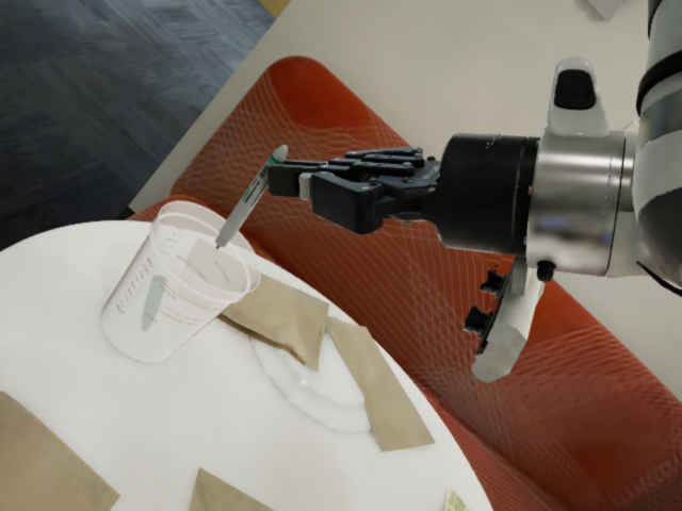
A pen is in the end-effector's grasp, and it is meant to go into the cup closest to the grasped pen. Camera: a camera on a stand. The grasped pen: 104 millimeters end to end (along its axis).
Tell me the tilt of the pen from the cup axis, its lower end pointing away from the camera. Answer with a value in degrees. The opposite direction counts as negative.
3
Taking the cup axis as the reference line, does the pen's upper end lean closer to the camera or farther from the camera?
closer
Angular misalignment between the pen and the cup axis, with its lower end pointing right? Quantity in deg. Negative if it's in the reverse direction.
6
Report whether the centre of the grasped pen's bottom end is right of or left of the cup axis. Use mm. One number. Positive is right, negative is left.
4
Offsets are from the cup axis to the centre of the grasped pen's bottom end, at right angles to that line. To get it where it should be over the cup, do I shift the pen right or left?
left
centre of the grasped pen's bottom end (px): (216, 248)
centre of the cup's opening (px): (211, 245)
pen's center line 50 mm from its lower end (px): (248, 201)
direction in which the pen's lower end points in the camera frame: [-0.55, 0.69, 0.46]
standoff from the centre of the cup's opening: 0 mm
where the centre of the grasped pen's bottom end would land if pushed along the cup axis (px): (216, 249)
